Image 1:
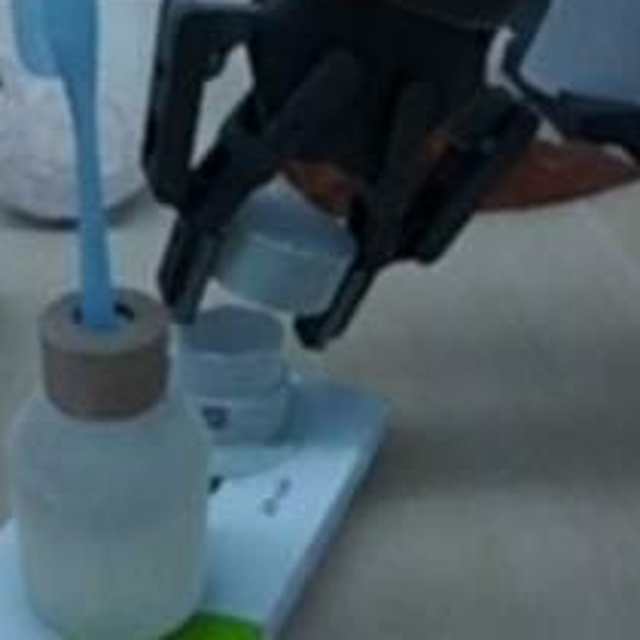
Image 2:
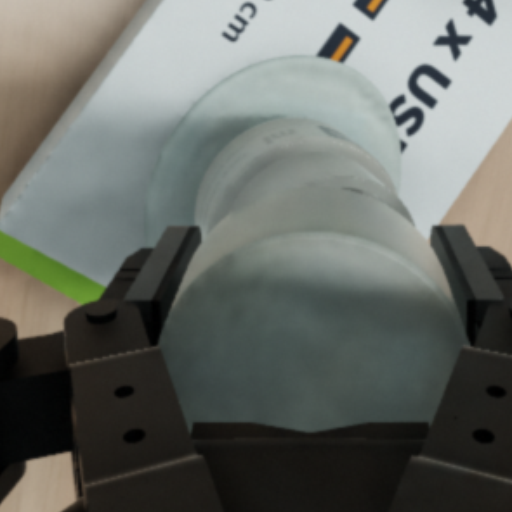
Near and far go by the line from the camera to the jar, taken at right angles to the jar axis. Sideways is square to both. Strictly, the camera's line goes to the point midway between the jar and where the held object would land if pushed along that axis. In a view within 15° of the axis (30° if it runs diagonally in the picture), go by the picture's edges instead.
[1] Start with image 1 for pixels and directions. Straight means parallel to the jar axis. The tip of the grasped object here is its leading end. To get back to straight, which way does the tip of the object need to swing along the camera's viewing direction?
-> Away from the camera
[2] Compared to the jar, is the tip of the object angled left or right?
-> Left.
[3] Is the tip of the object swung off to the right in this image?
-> No.
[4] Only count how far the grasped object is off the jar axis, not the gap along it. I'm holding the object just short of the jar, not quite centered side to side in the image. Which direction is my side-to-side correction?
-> Leftward.
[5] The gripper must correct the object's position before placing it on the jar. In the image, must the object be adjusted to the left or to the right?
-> To the left
